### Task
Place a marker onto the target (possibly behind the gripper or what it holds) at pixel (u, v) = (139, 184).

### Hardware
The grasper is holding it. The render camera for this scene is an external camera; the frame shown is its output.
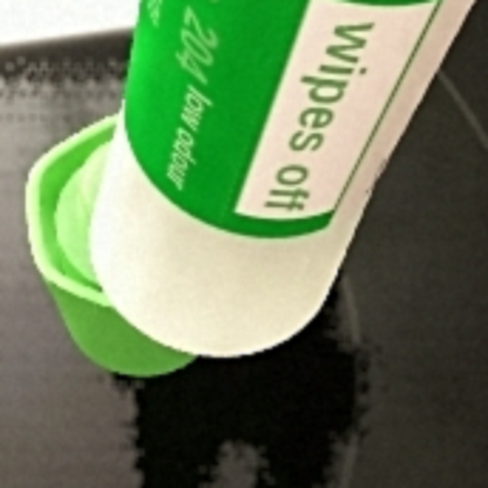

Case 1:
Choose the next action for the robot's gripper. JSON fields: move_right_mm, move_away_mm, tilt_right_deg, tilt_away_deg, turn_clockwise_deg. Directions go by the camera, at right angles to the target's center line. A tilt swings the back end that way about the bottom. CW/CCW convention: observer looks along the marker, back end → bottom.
{"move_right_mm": -6.0, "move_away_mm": 6.6, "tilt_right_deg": -7, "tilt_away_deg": -3, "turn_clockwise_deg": 0}

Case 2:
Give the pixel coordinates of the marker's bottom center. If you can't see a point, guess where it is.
(216, 246)

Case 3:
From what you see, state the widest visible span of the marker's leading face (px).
246 px

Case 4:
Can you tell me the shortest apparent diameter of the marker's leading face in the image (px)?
212 px

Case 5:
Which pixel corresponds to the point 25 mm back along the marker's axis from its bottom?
(277, 69)

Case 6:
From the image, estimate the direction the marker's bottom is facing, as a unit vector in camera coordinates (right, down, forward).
[-0.36, 0.42, 0.83]

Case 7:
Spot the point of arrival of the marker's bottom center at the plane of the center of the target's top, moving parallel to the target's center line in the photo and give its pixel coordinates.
(215, 260)
